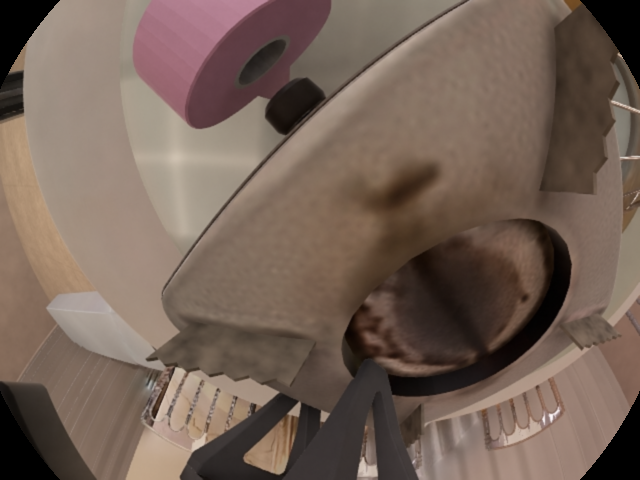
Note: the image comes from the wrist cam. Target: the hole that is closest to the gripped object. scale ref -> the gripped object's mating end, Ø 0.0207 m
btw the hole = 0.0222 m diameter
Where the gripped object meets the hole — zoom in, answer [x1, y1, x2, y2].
[170, 0, 490, 320]
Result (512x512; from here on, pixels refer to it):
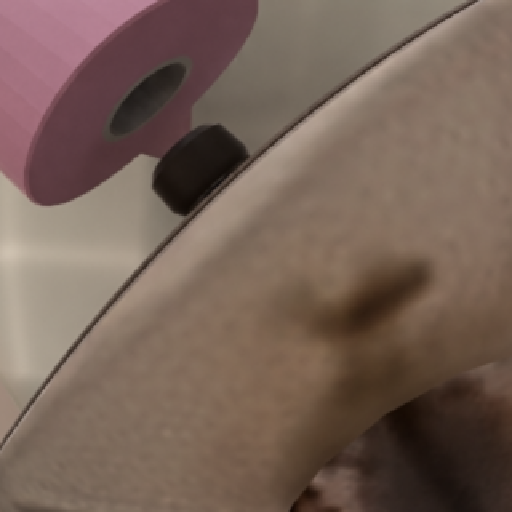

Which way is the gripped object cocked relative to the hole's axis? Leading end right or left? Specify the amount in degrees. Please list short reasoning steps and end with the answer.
Leading end at [180, 150]
50 mm back along its center line: [336, 315]
If it were straight, that would be at [335, 315]
The difference has a component of 0.9 px right
At about 4.32 px/mm, that's 0.9 / 4.32 = 0.2 mm
Its rear end leans asin(0.2 / 50) = 0° that way
Answer: 0 deg

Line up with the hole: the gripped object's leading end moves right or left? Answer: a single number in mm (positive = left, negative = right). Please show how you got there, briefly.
Leading end at [180, 150], hole at [148, 99]
Gap along the axis ≈ 15.0 mm
Pushed straight in, it lands at [131, 106]
Its miss has a component of 16.3 px left
Scale that way ≈ 4.59 px/mm
Offset = 16.3 / 4.59 = 3.6 mm
Answer: -3.6

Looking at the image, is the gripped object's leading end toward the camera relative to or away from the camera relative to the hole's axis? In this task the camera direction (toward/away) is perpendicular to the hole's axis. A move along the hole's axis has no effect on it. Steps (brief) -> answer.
Leading end at [180, 150], hole at [148, 99]
Gap along the axis ≈ 15.0 mm
Pushed straight in, it lands at [131, 106]
Its miss has a component of 6.8 px toward the camera
Scale that way ≈ 1.49 px/mm
Offset = 6.8 / 1.49 = 4.6 mm
Answer: Toward
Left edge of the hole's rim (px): [113, 135]
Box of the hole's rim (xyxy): [110, 63, 185, 135]
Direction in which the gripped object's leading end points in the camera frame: [-0.69, -0.65, -0.32]
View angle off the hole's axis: 70 deg
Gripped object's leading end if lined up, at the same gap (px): [194, 142]
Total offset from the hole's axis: 5.8 mm
